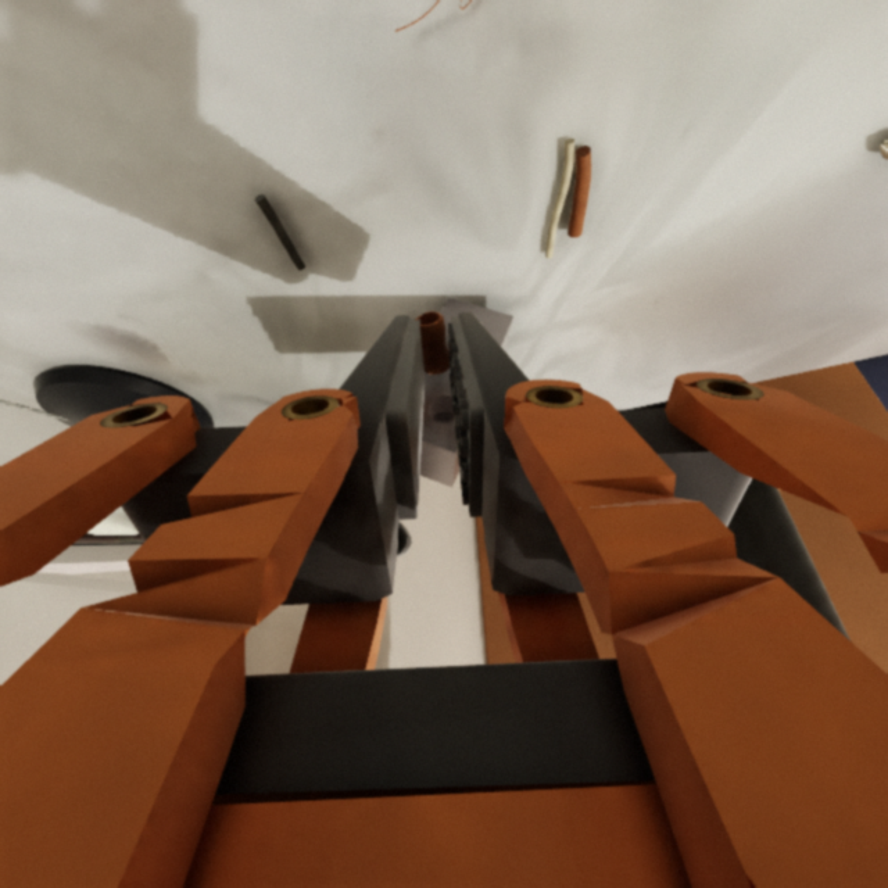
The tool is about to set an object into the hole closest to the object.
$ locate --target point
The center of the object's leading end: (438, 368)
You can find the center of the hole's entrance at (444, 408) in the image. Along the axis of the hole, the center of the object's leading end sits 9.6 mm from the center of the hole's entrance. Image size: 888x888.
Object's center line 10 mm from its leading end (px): (433, 341)
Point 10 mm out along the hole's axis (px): (445, 391)
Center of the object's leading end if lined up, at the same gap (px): (445, 392)
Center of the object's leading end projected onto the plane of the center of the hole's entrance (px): (438, 385)
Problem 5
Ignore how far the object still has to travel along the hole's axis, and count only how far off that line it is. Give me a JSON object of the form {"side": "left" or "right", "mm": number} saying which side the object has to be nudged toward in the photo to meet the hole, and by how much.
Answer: {"side": "right", "mm": 2.2}
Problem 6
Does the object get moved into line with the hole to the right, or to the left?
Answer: right
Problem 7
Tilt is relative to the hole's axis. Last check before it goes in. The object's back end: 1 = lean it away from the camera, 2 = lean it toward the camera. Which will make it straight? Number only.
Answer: 2
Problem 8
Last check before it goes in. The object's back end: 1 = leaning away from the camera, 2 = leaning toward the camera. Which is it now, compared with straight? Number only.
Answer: 1
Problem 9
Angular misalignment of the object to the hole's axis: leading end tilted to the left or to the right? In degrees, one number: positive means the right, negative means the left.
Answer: +8.5
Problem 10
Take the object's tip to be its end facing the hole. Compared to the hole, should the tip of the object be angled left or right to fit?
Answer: Left.
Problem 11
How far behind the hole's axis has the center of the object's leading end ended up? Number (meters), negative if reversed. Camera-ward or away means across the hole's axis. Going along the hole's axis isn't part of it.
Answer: +0.0091
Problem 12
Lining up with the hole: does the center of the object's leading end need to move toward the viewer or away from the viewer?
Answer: Toward
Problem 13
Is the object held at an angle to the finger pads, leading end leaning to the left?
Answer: No
